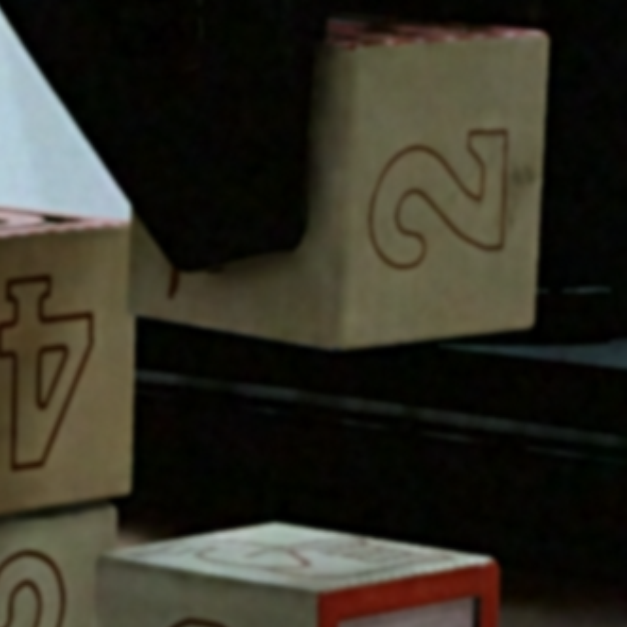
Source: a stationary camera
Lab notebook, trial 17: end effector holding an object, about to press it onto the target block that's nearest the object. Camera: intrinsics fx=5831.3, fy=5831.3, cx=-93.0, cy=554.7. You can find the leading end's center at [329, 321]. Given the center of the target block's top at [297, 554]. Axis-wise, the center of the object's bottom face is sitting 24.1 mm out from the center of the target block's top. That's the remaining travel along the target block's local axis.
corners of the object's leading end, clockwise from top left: [118, 314], [322, 292], [540, 329], [336, 353]
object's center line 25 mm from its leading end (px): [340, 74]
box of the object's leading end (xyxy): [118, 292, 540, 353]
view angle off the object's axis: 81.9°
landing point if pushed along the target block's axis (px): [322, 558]
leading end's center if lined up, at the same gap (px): [304, 319]

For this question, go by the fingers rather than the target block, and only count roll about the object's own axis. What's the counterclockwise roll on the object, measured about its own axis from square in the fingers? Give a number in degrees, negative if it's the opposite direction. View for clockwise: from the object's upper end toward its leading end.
-5.4

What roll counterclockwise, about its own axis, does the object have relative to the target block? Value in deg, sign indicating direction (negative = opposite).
-3.3

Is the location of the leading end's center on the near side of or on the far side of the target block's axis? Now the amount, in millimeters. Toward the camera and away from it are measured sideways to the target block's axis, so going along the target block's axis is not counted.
near side, 1.8 mm

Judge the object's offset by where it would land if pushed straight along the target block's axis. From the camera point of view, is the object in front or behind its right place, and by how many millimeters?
In front, 1.8 mm

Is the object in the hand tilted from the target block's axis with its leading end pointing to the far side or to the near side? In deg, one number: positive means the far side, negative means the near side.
+0.8

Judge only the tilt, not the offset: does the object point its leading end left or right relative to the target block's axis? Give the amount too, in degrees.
left, 1.0°
